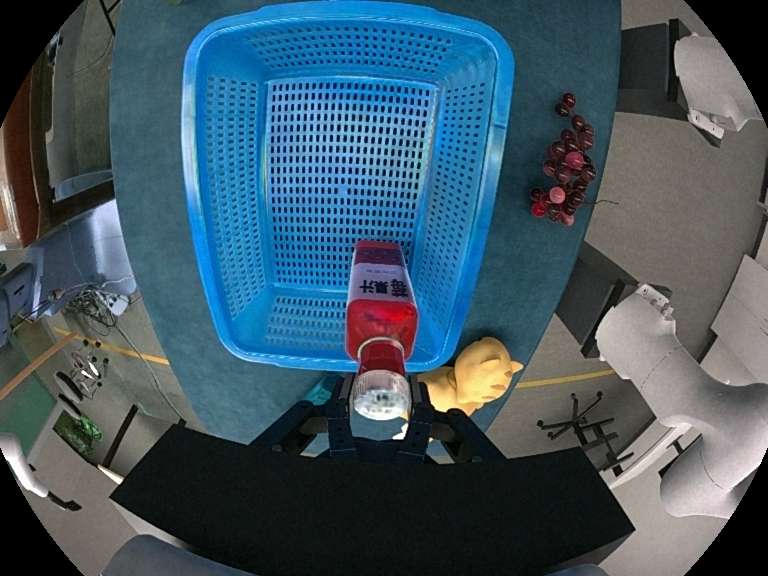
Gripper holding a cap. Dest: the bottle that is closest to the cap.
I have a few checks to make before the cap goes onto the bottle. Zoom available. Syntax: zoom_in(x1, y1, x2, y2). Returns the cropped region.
zoom_in(340, 340, 440, 440)
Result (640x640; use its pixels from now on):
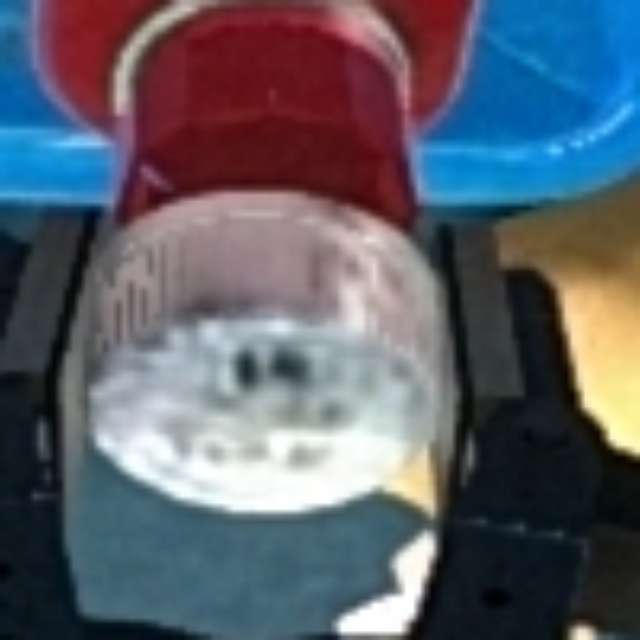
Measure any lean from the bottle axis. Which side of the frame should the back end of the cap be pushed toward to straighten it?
Right
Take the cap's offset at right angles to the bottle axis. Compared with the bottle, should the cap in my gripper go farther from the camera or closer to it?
It should go closer to the camera.
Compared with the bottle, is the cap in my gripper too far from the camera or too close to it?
It's too far from the camera.
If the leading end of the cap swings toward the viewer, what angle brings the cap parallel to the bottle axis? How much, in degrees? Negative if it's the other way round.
0
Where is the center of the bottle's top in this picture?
(268, 213)
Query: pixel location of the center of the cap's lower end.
(264, 305)
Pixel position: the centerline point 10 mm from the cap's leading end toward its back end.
(261, 374)
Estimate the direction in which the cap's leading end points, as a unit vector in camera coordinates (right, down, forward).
[0.03, -0.53, 0.85]
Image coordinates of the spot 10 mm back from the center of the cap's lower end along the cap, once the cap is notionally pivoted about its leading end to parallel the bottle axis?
(267, 374)
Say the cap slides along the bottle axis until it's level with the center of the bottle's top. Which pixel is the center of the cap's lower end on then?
(263, 284)
